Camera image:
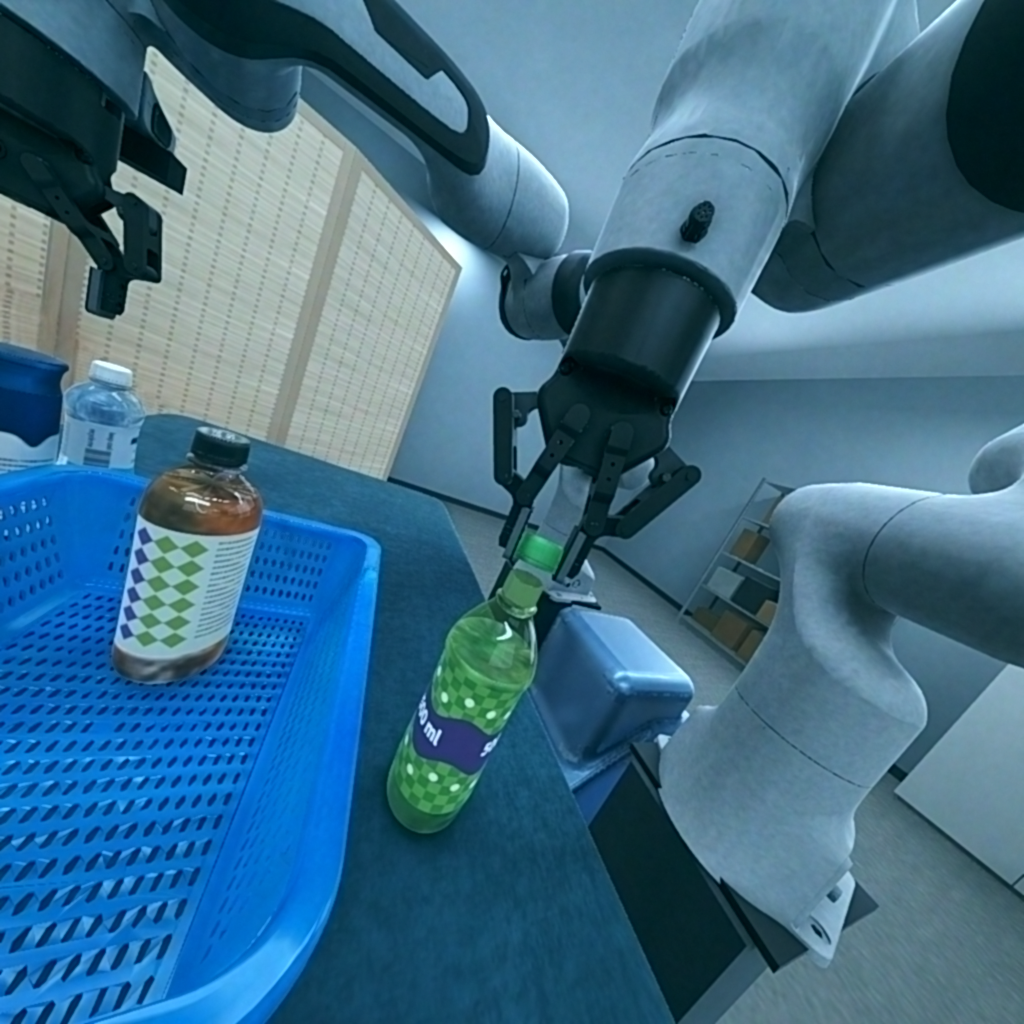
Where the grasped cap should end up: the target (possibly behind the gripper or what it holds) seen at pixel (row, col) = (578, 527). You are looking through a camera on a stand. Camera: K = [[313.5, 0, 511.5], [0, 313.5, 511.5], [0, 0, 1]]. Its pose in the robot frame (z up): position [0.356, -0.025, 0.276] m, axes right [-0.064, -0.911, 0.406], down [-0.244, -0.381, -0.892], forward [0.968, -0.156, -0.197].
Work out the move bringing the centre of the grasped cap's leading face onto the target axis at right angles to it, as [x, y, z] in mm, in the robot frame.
[-2.8, 0.5, 0.0]
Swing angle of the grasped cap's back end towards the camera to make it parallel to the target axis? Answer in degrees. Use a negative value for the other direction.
15
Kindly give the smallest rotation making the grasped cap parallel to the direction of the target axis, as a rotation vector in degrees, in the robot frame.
[-3, -15, 0]
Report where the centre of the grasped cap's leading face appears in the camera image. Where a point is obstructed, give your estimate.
[533, 564]
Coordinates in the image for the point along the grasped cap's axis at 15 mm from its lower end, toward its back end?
[542, 544]
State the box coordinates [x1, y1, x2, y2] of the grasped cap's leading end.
[513, 555, 554, 574]
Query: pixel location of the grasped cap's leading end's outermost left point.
[513, 555]
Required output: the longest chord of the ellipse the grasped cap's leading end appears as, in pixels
46 px
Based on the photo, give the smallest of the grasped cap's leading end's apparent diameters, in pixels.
3 px
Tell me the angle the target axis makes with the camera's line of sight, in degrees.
69°
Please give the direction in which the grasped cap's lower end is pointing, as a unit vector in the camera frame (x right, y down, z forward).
[-0.42, 0.91, -0.07]
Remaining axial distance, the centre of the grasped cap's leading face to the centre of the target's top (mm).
10 mm
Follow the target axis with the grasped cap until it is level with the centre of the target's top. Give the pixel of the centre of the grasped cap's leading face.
[527, 576]
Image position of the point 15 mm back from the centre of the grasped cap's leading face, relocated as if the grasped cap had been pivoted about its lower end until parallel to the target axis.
[543, 545]
